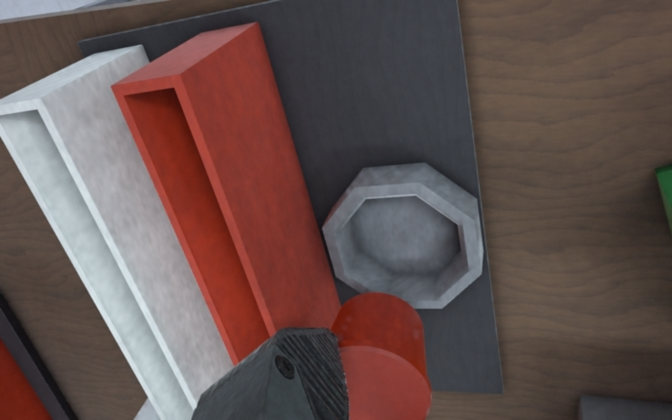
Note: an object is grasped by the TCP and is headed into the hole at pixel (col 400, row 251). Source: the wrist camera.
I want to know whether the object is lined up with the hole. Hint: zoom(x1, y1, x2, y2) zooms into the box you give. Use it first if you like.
zoom(220, 70, 570, 420)
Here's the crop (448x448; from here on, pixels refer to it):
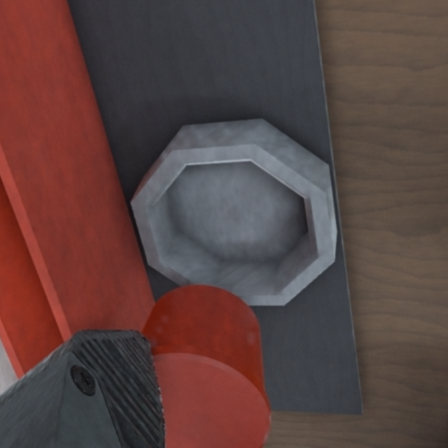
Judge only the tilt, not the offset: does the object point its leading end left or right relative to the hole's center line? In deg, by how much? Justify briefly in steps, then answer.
Leading end at (203, 329)
30 mm back along its center line: (189, 407)
If it were straight, that would be at (180, 412)
The difference has a component of 7.6 px right
At about 4.02 px/mm, that's 7.6 / 4.02 = 1.9 mm
Its tail end leans asin(1.9 / 30) = 4° that way, so its leading end points left
=> Left, 4°
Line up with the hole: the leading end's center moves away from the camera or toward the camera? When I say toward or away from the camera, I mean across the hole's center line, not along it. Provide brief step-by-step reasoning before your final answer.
Leading end at (203, 329), hole at (230, 232)
Gap along the axis ≈ 11.3 mm
Pushed straight in, it lands at (211, 303)
Its miss has a component of 73.6 px away from the camera
Scale that way ≈ 2.64 px/mm
Offset = 73.6 / 2.64 = 27.9 mm
=> Toward
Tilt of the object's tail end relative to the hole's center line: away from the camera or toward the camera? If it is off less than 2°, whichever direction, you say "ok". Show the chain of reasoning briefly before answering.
If it were straight, the object would be seen about 46° from end-on
It's seen about 40° from end-on
Its tail end leans 46 - 40 = 6° toward the camera, so its leading end points away from the camera
=> Toward
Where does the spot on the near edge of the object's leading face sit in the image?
(216, 285)
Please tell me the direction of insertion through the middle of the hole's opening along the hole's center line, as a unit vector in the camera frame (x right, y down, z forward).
[0.26, -0.53, 0.81]
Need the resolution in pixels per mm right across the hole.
3.6
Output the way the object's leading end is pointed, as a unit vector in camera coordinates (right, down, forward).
[0.19, -0.46, 0.87]
